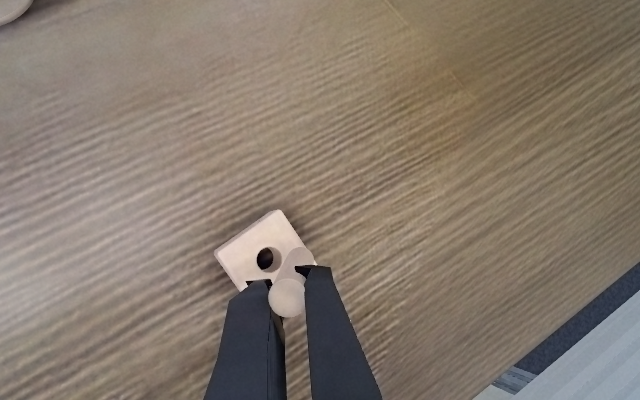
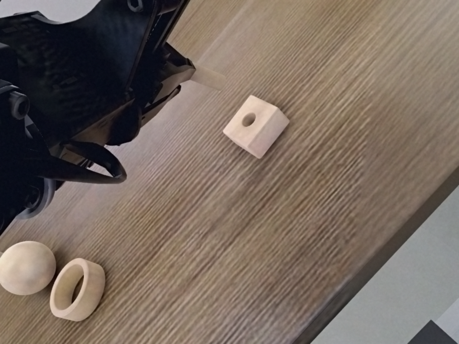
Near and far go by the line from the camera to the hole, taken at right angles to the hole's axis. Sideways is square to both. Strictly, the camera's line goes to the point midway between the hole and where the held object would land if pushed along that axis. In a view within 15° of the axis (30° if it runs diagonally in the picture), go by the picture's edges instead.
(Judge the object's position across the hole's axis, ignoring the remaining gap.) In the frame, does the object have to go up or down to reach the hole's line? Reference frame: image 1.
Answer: It has to go down in the frame.
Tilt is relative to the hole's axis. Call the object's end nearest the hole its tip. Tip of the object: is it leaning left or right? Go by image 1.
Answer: Right.
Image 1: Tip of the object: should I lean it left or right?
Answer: Left.
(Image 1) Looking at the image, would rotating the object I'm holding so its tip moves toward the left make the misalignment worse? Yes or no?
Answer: No
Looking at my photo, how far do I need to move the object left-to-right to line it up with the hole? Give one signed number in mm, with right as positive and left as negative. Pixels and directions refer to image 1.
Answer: -4 mm
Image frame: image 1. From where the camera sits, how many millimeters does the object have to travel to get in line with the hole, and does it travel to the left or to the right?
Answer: 4 mm, to the left
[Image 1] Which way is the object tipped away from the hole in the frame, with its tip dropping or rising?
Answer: rising
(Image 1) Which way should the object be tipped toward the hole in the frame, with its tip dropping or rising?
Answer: dropping
